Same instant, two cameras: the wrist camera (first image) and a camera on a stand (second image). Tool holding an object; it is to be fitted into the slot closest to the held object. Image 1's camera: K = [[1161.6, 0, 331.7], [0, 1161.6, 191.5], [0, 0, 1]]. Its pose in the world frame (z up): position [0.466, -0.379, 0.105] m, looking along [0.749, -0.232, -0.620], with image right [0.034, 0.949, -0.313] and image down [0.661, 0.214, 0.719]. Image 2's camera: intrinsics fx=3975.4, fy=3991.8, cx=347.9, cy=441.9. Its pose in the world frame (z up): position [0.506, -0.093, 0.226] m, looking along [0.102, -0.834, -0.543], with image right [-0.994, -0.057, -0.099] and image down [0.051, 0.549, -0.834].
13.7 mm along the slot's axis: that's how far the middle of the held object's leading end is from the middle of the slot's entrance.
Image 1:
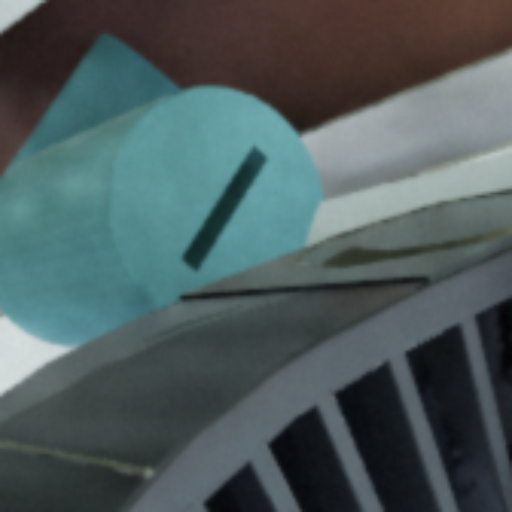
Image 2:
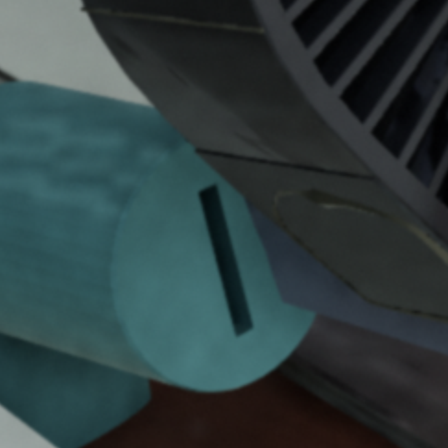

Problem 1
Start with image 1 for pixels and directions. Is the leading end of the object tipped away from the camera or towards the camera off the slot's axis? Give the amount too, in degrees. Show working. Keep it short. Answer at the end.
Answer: Leading end at (298, 269)
10 mm back along its center line: (368, 256)
If it were straight, that would be at (366, 258)
The difference has a component of 2.5 px away from the camera
At about 9.29 px/mm, that's 2.5 / 9.29 = 0.3 mm
Its tail end leans asin(0.3 / 10) = 2° that way, so its leading end points towards the camera
=> Towards, 2 deg
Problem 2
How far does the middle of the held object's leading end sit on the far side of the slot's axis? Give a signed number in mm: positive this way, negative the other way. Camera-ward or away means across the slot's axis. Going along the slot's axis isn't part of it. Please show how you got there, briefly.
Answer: Image 1: leading end at (298, 269), slot at (225, 207)
Image 2: leading end at (262, 234), slot at (226, 260)
Let g be the gap along the axis, d the offset away from image 1's camera, and s the offset downward in image 1
s ≈ 7.4 mm
In image 1 it looks 5.0 mm out along the axis: 0.53 g + 0.85 d - 0.05 s = 5.0
In image 2 it looks 2.6 mm out along the axis: 0.6 g - 0.1 d - 0.79 s = 2.6
Solving: g = 13.7 mm, d = -2.2 mm
=> -2.2
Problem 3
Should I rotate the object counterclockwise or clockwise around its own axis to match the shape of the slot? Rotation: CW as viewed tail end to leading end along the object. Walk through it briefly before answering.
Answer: Across its leading end, its midline runs from (271, 338) to (324, 204)
Matched to the slot, that would run from (264, 332) to (331, 210)
So it's rolled about 8° counterclockwise
=> Clockwise
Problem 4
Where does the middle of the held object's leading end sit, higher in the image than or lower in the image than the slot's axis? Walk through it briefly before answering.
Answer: Leading end at (298, 269), slot at (225, 207)
Gap along the axis ≈ 13.7 mm
Pushed straight in, it lands at (221, 282)
Its miss has a component of 72.6 px down in the image
Scale that way ≈ 9.88 px/mm
Offset = 72.6 / 9.88 = 7.3 mm
=> Lower
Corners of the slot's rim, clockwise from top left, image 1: (253, 145), (268, 158), (196, 272), (180, 258)
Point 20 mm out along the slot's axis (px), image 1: (342, 176)
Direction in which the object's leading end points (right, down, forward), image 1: [-0.61, 0.17, 0.78]
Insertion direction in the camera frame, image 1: [-0.59, 0.14, 0.79]
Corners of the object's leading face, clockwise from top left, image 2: (233, 171), (242, 165), (291, 296), (282, 302)
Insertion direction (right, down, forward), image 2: [-0.61, -0.19, 0.77]
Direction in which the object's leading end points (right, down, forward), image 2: [-0.61, -0.22, 0.76]
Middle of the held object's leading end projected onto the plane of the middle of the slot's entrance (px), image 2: (176, 213)
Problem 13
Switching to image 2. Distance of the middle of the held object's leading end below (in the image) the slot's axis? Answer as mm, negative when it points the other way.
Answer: -3.2
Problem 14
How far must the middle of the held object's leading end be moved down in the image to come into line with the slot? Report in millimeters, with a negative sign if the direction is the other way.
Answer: 3.2
